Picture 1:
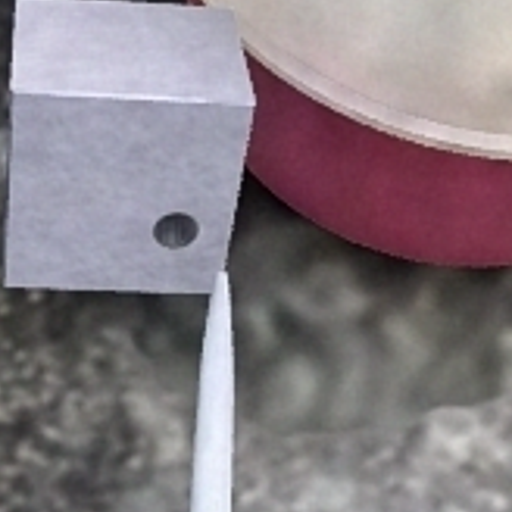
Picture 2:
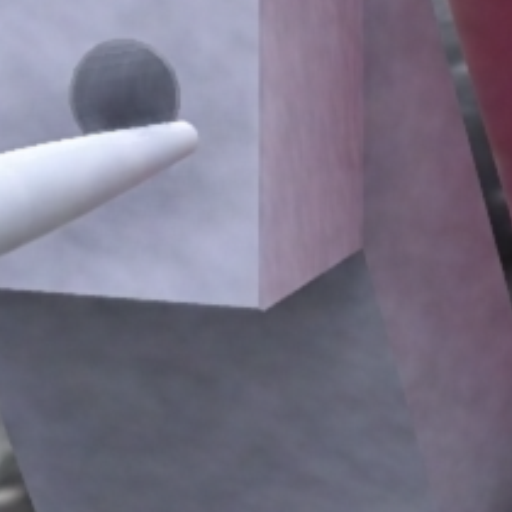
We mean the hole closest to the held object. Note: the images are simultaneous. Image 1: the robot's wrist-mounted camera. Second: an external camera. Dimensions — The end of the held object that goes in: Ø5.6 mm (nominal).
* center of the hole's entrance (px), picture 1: (176, 230)
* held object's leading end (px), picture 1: (221, 276)
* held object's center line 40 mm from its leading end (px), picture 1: (212, 455)
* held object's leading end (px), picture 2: (182, 138)
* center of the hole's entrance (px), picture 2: (124, 96)
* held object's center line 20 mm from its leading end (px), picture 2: (39, 189)
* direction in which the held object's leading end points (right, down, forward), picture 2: [0.57, -0.11, 0.82]
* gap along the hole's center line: 10 mm
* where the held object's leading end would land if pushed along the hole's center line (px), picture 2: (223, 126)
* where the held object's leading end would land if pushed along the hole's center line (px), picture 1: (215, 240)
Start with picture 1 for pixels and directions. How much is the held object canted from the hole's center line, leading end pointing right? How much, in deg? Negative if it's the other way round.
8.3
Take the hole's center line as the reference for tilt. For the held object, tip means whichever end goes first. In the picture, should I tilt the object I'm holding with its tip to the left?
Yes
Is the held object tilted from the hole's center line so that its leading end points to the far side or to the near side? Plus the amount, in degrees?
near side, 2.0°
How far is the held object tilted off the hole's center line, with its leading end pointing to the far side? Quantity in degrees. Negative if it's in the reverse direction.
-2.0
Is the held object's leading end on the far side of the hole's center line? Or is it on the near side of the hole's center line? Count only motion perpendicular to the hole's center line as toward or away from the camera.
far side
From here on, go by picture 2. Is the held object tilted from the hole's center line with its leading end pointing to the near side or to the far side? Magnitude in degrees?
near side, 8.4°
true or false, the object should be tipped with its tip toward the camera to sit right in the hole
false
